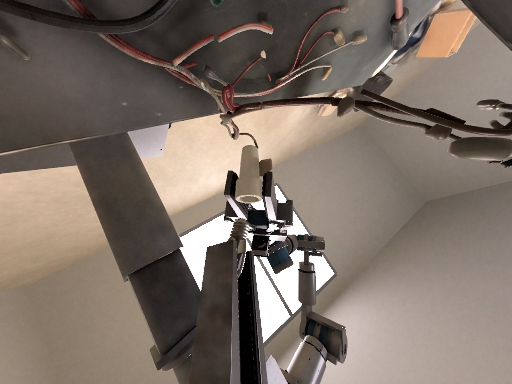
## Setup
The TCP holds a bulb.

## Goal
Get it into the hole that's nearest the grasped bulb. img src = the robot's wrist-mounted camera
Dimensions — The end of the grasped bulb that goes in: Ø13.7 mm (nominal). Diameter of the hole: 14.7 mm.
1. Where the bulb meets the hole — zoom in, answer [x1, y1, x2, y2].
[210, 170, 310, 270]
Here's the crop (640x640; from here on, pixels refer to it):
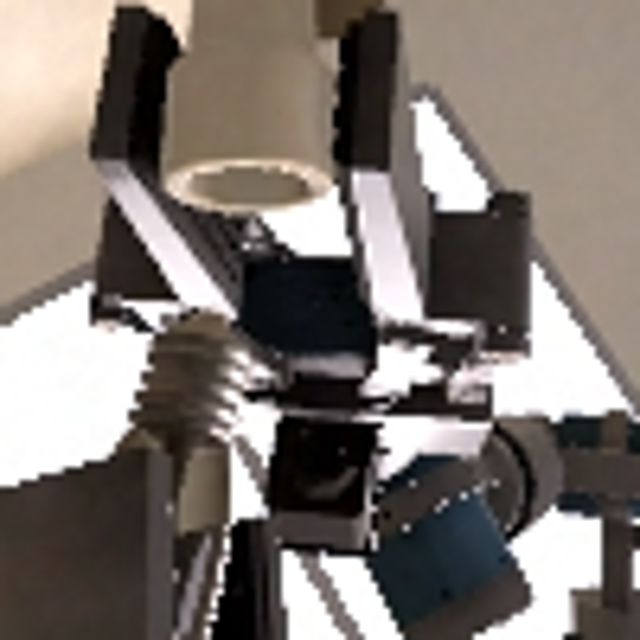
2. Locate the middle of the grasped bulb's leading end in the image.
(212, 314)
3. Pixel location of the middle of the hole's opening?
(248, 189)
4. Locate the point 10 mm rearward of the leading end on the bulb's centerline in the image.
(192, 389)
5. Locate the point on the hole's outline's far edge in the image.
(246, 208)
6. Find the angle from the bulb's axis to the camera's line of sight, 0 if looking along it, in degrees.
71°
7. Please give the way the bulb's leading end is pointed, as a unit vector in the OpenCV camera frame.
[0.21, -0.85, 0.49]
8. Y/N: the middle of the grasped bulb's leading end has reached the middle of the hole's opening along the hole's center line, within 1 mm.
no
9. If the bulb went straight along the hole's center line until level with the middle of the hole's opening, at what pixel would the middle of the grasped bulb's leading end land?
(216, 213)
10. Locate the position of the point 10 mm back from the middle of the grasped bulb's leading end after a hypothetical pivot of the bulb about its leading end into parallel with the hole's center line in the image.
(209, 394)
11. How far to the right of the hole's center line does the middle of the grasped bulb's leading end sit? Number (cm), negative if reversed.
-0.39
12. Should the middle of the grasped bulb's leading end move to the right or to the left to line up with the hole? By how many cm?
right, 0.39 cm
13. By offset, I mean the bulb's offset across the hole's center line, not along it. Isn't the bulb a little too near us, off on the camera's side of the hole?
No
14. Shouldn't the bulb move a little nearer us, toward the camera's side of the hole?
Yes
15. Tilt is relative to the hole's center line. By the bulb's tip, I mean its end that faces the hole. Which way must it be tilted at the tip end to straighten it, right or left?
left
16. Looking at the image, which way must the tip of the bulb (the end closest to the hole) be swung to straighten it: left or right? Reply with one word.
left
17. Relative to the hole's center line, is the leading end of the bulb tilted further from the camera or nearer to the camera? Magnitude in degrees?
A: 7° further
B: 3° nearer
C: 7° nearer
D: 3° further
A
